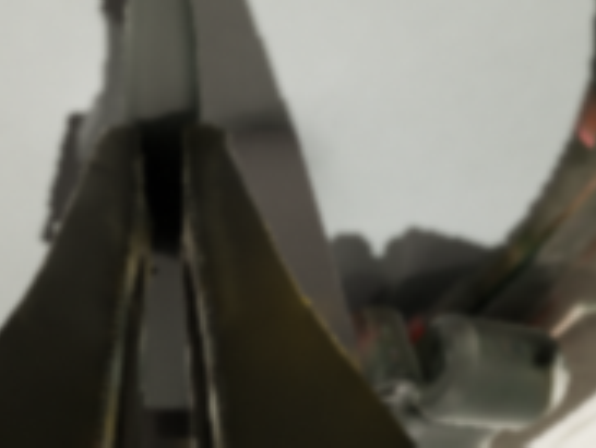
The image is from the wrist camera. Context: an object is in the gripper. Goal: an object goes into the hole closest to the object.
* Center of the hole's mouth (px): (193, 423)
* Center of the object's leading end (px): (167, 403)
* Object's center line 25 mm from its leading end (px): (164, 297)
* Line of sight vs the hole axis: 37°
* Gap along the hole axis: 6.4 mm
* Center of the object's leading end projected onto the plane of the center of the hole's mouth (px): (167, 425)
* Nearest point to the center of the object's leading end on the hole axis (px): (194, 401)
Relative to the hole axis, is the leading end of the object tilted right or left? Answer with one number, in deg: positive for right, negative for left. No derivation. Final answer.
1
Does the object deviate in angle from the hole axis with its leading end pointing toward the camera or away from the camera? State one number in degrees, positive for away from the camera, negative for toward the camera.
-1
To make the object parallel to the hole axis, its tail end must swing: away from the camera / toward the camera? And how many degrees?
Toward, 1°
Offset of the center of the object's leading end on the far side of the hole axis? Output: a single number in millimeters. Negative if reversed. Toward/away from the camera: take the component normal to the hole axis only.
-0.5
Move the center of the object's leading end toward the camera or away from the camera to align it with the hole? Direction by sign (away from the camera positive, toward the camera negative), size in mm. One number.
0.5
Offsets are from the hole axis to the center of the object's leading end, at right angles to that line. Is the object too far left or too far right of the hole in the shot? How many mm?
Left, 4.2 mm
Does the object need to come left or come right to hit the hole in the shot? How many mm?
Right, 4.2 mm
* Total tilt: 1°
